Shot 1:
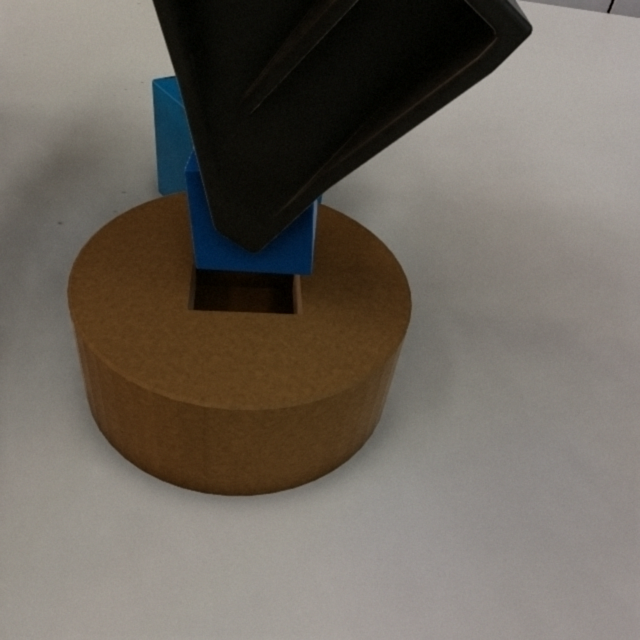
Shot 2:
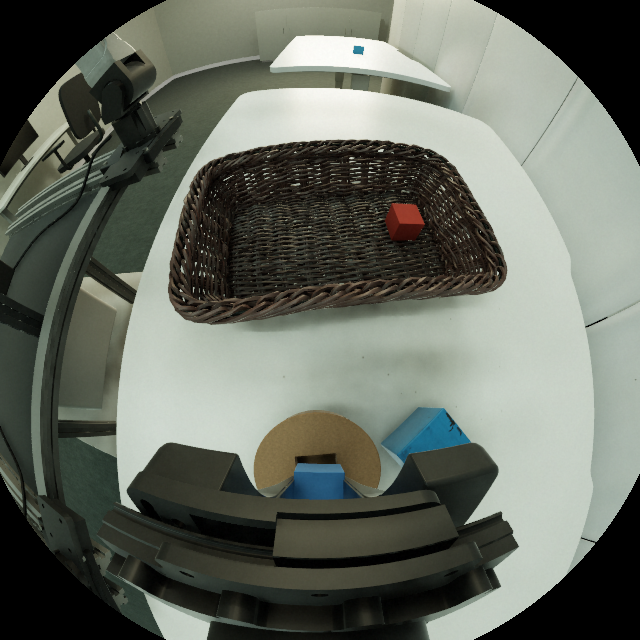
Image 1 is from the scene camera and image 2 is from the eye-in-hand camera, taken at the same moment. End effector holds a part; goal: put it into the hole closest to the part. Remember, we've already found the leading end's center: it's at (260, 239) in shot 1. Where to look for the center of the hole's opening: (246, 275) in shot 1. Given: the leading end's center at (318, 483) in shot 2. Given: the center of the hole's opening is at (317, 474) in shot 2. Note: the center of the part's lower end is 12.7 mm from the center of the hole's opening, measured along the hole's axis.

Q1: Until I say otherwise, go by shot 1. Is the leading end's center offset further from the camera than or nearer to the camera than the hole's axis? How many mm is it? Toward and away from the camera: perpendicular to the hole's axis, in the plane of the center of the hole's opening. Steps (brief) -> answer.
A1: Shot 1: leading end at (260, 239), hole at (246, 275)
Shot 2: leading end at (318, 483), hole at (317, 474)
Let g be the gap along the axis, d the offset away from shot 1's camera, and s the offset to the right in shot 1
s ≈ 3.2 mm
In shot 1 it looks 10.1 mm out along the axis: 0.77 g + 0.63 d - 0.01 s = 10.1
In shot 2 it looks 0.5 mm across the axis (right is positive): 1.0 d + 0.04 s = 0.5
Solving: g = 12.9 mm, d = 0.4 mm
Answer: 0.4 mm further

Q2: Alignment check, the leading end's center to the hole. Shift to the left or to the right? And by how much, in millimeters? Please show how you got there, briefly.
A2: Leading end at (260, 239), hole at (246, 275)
Gap along the axis ≈ 12.7 mm
Pushed straight in, it lands at (257, 275)
Its miss has a component of 11.2 px to the right
Scale that way ≈ 3.54 px/mm
Offset = 11.2 / 3.54 = 3.2 mm
Answer: 3.2 mm left

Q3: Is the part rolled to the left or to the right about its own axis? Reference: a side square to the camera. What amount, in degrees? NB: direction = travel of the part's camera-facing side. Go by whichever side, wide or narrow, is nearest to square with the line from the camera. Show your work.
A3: Across its leading end, its midline runs from (206, 236) to (314, 242)
Square to the camera, that would run from (205, 240) to (314, 238)
So it's rolled about 8° to the left
Answer: 8 degrees left

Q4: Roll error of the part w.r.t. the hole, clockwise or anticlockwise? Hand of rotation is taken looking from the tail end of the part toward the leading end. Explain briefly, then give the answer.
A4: Across its leading end, its midline runs from (206, 236) to (314, 242)
Matched to the hole, that would run from (205, 240) to (314, 238)
So it's rolled about 7° clockwise
Answer: clockwise

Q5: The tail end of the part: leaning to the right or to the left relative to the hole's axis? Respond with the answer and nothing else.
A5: left

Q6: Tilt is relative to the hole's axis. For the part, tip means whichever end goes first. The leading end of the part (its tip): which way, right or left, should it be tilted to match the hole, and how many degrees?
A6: Left, 5°

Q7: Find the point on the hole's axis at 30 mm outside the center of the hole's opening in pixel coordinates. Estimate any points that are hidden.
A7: (251, 183)

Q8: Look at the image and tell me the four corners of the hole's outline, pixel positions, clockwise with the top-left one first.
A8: (195, 241), (297, 246), (302, 314), (187, 310)

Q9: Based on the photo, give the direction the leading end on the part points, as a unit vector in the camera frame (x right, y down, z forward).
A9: [-0.04, 0.73, 0.68]

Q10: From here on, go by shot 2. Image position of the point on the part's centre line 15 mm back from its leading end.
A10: (318, 489)

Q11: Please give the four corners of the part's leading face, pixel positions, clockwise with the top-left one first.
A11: (297, 462), (340, 463), (339, 502), (296, 501)

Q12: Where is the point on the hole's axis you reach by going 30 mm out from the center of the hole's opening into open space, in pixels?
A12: (317, 487)

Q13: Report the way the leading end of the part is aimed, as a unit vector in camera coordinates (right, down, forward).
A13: [-0.02, 0.39, 0.92]

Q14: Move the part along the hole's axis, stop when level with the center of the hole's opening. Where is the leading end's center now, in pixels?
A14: (318, 477)

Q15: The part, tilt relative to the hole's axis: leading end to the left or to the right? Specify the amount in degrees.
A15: 0 degrees
